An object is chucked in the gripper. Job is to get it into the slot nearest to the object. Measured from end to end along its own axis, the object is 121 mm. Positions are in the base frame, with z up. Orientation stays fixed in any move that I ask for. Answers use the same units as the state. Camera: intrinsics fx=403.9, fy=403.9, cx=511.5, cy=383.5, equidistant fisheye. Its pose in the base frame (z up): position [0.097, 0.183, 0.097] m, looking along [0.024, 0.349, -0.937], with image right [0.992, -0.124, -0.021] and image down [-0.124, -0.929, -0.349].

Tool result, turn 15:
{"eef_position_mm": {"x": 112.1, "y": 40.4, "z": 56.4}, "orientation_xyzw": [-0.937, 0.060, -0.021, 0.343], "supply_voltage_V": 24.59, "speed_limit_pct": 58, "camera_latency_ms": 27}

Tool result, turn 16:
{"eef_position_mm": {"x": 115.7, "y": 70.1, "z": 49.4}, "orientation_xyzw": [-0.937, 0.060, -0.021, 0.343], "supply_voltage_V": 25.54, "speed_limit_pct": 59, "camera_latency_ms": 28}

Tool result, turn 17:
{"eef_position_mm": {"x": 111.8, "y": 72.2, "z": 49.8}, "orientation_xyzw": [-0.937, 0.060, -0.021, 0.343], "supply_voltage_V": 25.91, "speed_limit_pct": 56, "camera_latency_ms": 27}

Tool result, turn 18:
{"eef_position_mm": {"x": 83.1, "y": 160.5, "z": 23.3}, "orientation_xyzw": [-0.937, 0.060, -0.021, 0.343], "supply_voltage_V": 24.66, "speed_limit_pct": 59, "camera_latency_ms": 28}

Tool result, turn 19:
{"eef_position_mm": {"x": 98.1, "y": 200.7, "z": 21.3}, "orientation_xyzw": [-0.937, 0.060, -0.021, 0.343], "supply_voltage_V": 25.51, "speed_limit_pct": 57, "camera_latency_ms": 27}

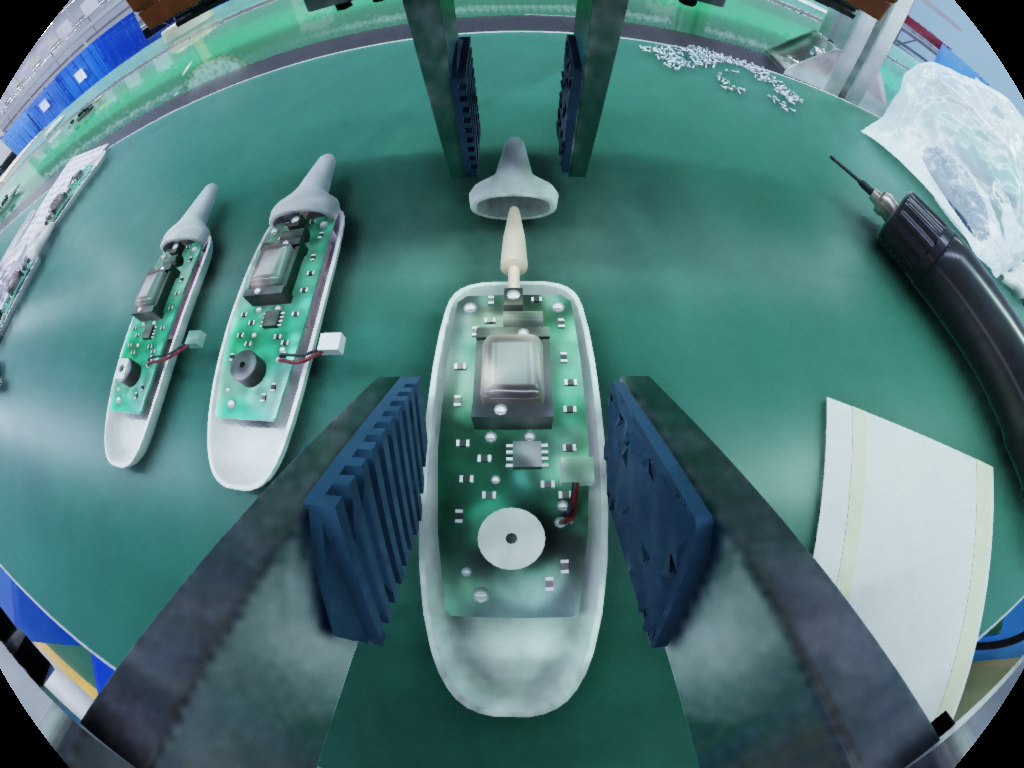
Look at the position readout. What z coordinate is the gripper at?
21.3 mm
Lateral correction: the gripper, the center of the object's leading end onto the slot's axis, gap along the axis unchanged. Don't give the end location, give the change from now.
{"x": -0.3, "y": 0.0, "z": -2.3}
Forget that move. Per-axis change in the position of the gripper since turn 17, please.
{"x": -13.7, "y": 128.5, "z": -28.5}
